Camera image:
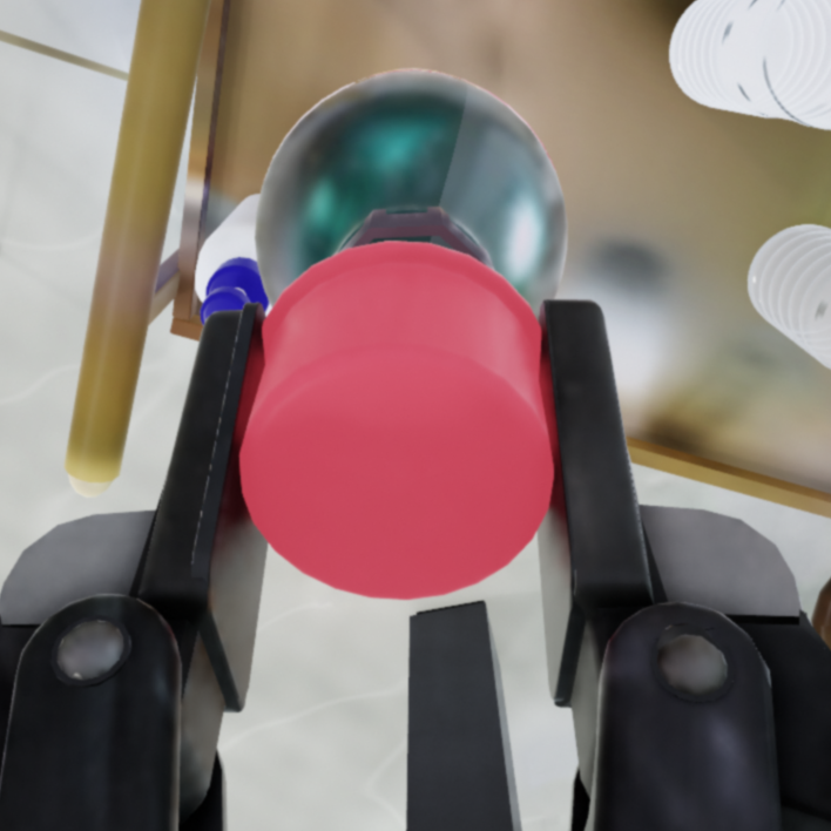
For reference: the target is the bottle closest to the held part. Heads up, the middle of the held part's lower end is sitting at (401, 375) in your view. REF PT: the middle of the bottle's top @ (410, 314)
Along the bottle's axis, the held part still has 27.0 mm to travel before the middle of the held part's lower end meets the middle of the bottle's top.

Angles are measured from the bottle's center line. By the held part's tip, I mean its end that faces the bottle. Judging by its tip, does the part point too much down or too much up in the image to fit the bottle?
up

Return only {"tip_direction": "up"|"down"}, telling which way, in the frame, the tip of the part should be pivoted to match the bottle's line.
{"tip_direction": "down"}

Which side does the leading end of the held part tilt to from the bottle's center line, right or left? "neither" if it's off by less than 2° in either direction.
neither

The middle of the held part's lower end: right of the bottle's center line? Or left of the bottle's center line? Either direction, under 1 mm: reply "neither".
neither

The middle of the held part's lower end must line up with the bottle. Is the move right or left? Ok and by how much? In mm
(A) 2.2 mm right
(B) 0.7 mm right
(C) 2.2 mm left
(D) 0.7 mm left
B

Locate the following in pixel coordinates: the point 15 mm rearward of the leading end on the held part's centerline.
(397, 453)

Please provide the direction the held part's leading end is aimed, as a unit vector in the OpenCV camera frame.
[0.04, -0.53, 0.84]

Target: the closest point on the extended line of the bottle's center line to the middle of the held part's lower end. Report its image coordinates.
(407, 376)

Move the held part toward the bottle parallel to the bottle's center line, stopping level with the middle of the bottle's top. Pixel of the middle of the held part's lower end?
(405, 313)
